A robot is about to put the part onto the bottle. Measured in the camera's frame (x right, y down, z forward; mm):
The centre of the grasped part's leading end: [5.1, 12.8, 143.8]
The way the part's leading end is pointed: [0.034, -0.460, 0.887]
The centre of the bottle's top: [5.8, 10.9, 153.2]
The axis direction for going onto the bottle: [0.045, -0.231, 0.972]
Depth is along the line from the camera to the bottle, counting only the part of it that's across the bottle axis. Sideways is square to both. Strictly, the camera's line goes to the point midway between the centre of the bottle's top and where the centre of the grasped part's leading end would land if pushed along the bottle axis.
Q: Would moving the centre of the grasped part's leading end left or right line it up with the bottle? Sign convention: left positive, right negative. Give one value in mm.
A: -0.4

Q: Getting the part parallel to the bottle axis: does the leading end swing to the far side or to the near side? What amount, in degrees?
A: 14° to the far side

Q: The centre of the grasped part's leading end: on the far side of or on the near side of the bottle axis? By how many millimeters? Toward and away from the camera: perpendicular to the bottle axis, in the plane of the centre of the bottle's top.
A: 0.3 mm to the near side

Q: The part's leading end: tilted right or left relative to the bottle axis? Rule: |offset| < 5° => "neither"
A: neither
